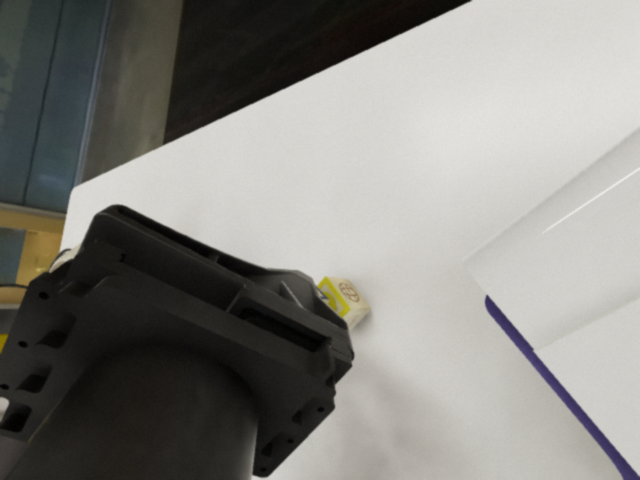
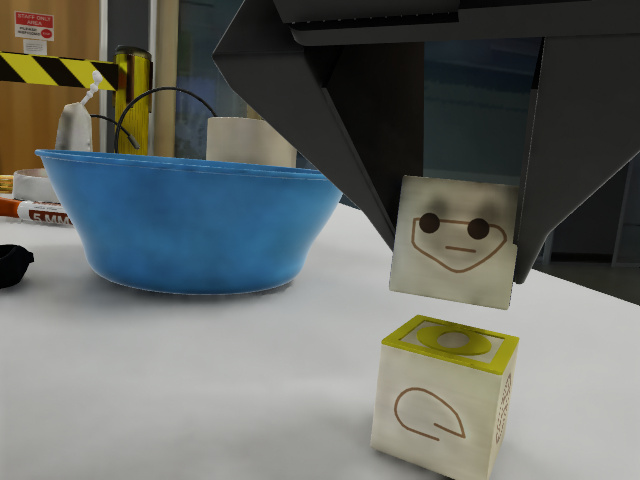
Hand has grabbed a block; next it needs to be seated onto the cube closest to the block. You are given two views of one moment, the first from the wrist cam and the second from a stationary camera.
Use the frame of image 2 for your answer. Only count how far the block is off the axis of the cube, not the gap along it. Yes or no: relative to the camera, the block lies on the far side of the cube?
Yes
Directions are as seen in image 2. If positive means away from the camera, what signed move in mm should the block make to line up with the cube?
-6.3 mm
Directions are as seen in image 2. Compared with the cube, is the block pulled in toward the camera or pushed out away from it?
Pushed out
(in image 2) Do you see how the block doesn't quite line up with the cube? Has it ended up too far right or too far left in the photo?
It's ended up too far left.
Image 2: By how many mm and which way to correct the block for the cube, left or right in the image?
2.3 mm right
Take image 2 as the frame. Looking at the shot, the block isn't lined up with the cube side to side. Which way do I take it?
Right
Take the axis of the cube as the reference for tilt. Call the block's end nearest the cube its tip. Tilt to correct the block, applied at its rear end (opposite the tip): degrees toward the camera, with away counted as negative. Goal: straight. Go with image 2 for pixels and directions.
4°
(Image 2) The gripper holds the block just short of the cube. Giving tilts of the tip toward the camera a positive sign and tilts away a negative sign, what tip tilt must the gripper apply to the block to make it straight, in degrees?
-4°
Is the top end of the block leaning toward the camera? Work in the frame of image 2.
No
